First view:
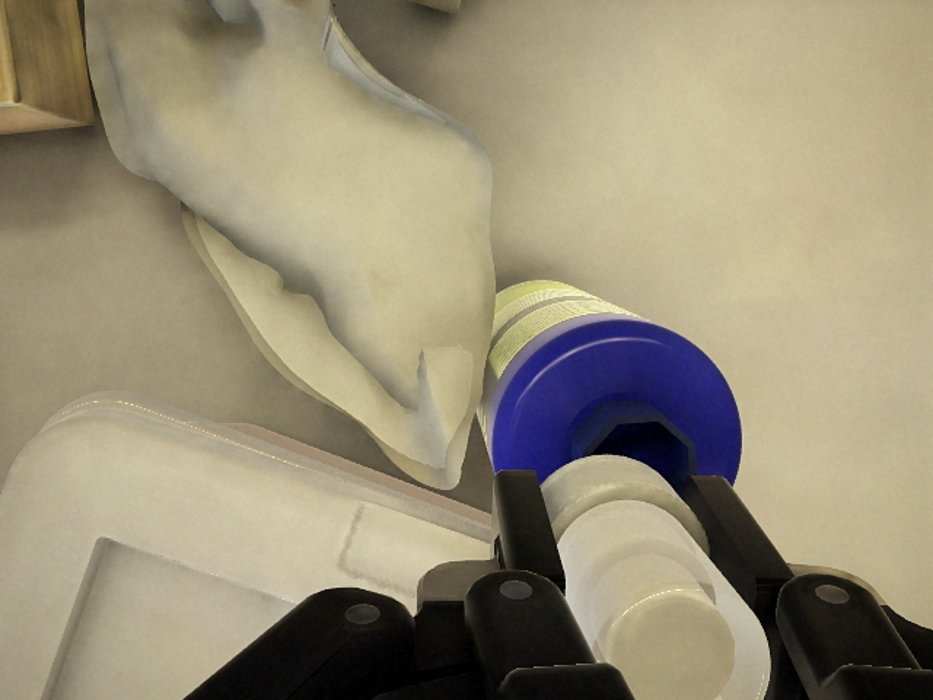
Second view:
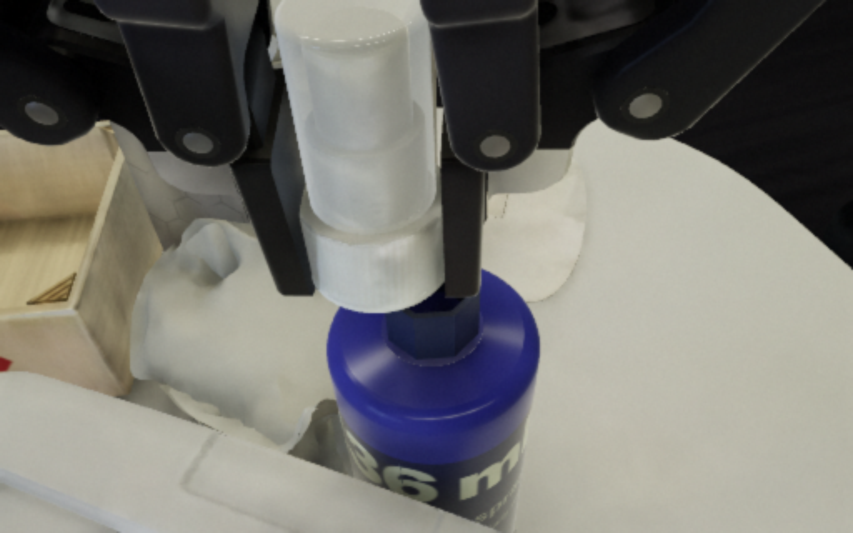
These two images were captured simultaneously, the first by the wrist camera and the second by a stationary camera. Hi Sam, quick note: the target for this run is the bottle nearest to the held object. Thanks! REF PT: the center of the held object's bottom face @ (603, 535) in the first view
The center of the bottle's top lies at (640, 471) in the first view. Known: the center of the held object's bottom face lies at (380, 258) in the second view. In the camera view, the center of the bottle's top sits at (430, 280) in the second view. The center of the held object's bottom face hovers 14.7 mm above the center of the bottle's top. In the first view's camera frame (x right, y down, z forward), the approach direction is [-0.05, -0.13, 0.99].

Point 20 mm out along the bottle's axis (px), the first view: (667, 501)
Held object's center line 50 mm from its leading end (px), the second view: (351, 12)
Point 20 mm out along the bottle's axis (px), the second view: (428, 211)
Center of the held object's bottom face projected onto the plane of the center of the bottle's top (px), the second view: (386, 306)
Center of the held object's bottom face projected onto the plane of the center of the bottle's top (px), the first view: (588, 510)

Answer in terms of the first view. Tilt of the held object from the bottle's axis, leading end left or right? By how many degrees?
0 degrees

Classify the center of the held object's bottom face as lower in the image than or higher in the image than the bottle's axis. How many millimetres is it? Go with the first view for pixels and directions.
Lower, 7.2 mm

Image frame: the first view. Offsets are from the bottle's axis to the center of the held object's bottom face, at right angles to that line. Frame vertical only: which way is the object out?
Toward the bottom

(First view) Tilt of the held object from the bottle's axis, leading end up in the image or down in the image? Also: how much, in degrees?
0 degrees

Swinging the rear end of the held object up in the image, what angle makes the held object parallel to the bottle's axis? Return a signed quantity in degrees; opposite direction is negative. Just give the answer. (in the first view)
0
